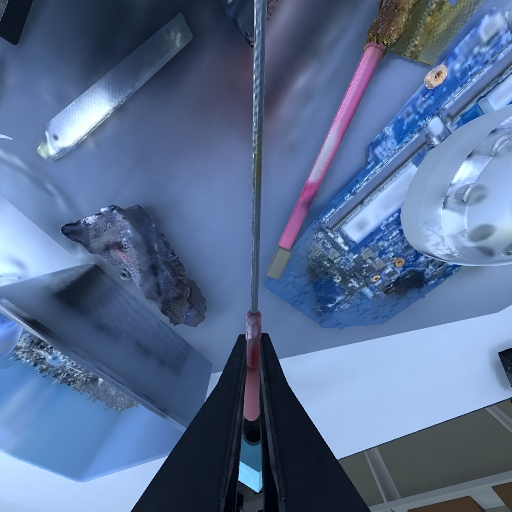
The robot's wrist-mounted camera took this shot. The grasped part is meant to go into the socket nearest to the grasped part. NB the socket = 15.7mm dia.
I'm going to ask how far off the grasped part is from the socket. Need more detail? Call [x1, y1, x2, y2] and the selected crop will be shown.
[200, 370, 300, 470]
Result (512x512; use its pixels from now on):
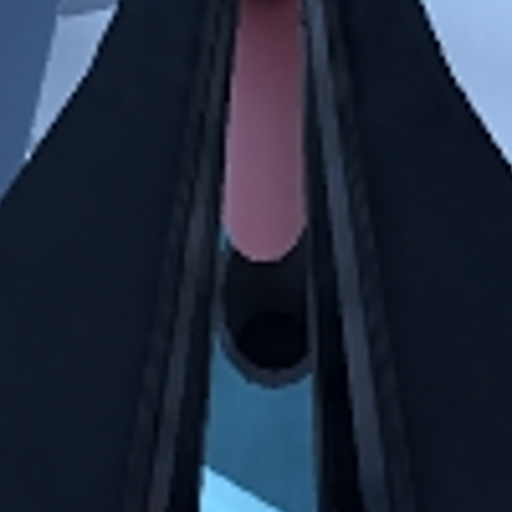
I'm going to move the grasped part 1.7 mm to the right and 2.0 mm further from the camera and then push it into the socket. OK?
Yes. It's already straight, so go ahead.
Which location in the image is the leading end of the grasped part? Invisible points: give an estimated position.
[264, 214]
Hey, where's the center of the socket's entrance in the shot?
[274, 292]
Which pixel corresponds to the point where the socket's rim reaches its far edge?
[275, 221]
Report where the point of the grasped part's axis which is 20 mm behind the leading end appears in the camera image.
[266, 115]
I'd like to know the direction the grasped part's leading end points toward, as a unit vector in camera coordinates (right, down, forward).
[-0.02, 0.95, 0.31]
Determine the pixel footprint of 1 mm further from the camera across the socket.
9.4
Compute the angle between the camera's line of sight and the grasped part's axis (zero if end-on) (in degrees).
26.4 degrees
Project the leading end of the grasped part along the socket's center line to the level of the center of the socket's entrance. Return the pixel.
[262, 310]
